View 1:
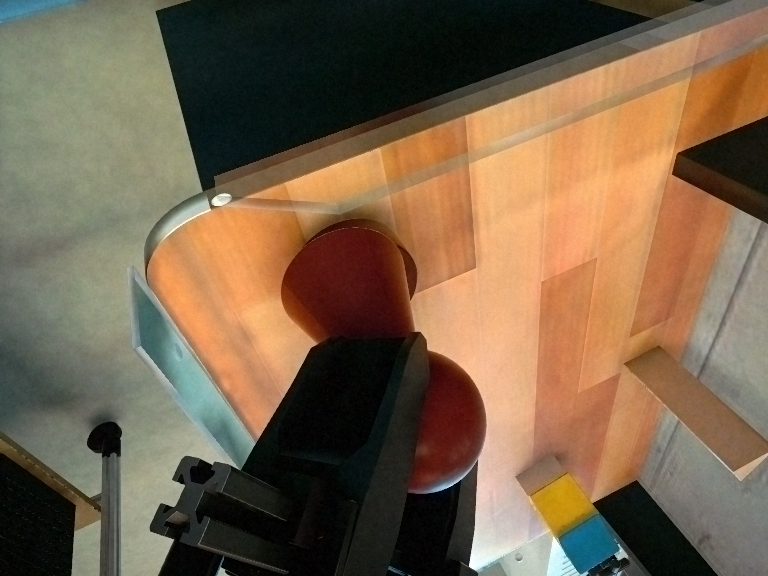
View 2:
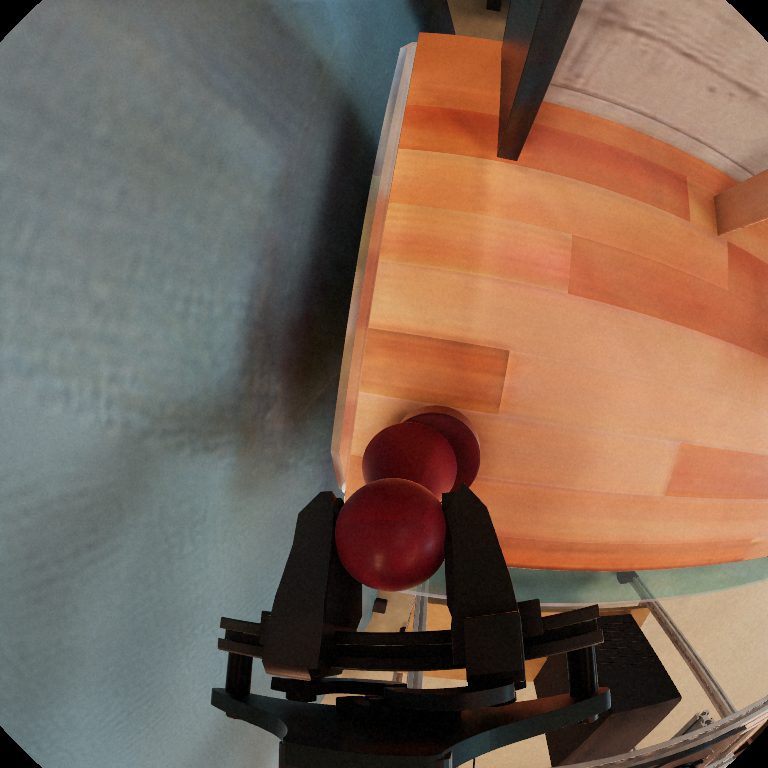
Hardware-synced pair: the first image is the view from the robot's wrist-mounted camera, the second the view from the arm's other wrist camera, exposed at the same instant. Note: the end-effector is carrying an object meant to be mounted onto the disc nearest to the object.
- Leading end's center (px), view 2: (409, 467)
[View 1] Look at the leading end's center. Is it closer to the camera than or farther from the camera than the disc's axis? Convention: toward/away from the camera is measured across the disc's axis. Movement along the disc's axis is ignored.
Closer
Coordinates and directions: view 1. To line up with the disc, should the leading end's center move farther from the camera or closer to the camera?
Farther
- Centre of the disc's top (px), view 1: (361, 295)
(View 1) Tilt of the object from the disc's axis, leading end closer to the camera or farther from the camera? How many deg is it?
1 deg farther
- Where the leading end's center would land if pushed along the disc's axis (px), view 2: (409, 467)
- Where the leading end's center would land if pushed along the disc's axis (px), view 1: (342, 280)
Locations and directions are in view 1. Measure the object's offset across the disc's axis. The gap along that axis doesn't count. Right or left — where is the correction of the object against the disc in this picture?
Right
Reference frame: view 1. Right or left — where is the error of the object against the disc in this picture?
Left
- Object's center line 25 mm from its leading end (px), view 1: (372, 334)
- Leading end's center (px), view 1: (343, 281)
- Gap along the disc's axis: 0 mm
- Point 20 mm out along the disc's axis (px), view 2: (431, 478)
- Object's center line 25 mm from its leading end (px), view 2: (403, 491)
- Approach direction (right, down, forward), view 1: [-0.37, -0.59, 0.71]
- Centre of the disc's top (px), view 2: (432, 460)
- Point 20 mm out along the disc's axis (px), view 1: (385, 336)
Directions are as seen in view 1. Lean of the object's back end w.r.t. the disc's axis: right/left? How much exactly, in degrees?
0 deg
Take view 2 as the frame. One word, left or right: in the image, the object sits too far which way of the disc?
left
